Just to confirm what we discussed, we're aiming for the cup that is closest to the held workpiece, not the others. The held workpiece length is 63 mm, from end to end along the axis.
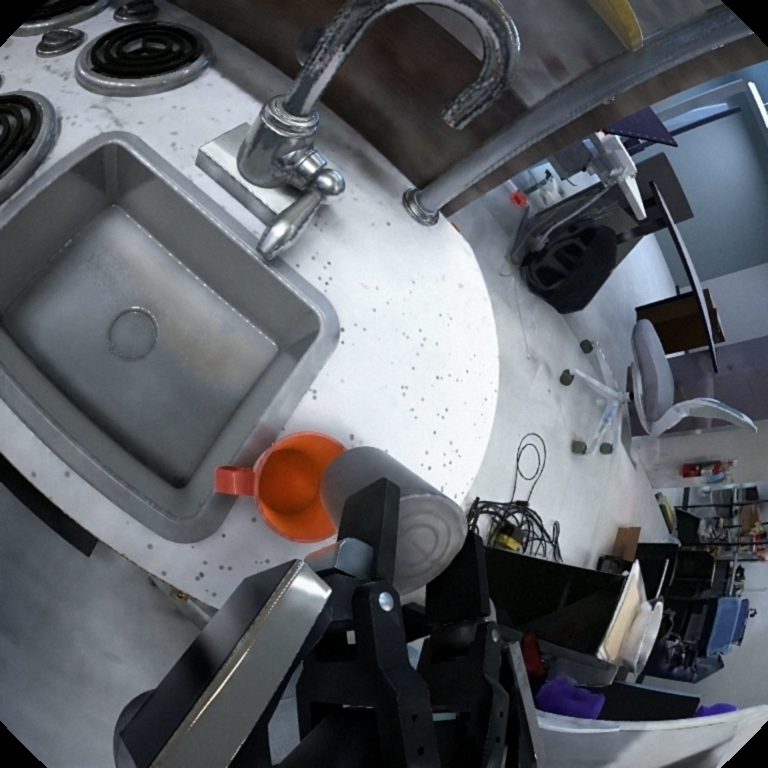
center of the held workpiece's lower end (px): [361, 486]
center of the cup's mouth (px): [310, 488]
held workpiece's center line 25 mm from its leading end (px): [379, 507]
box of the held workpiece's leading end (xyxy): [319, 445, 400, 524]
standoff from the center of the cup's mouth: 14 mm
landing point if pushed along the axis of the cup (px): [348, 484]
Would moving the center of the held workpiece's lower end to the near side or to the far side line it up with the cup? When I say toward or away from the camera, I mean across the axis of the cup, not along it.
near side
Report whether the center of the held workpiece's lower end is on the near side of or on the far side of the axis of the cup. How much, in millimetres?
21 mm to the far side
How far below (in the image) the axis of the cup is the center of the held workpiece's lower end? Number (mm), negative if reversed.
-7
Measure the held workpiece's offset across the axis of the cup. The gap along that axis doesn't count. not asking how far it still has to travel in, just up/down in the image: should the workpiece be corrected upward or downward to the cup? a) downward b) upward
a
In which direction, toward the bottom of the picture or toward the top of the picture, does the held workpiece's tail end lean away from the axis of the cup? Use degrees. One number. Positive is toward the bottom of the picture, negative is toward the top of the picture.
18
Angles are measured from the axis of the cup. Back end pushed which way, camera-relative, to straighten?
Away from the camera.
